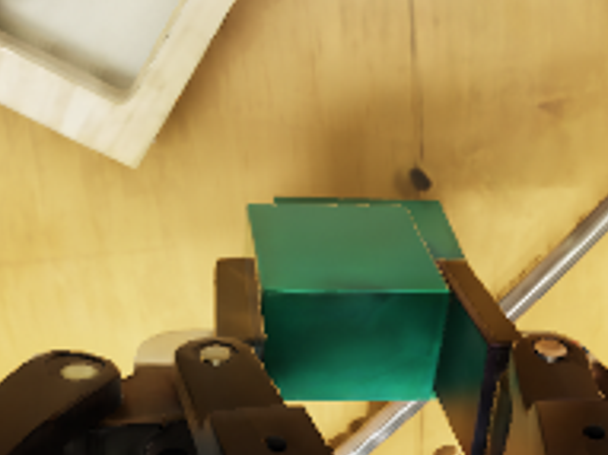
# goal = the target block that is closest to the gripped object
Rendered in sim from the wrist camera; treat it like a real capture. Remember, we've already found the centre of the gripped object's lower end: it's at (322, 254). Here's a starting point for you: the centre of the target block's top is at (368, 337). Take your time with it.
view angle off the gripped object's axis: 32°
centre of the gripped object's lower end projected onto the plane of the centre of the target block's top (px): (321, 253)
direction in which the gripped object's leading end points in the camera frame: [0.00, -0.45, 0.89]
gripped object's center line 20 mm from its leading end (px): (333, 311)
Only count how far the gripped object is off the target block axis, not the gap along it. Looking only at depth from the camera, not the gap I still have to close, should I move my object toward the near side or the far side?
Toward the far side.
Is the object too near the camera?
Yes
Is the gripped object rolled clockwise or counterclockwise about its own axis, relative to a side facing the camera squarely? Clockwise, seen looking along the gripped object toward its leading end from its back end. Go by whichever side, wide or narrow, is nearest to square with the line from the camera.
clockwise
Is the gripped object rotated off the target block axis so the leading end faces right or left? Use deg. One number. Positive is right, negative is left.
0
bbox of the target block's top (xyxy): [268, 261, 473, 403]
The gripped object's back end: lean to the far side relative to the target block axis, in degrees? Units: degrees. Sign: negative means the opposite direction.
1
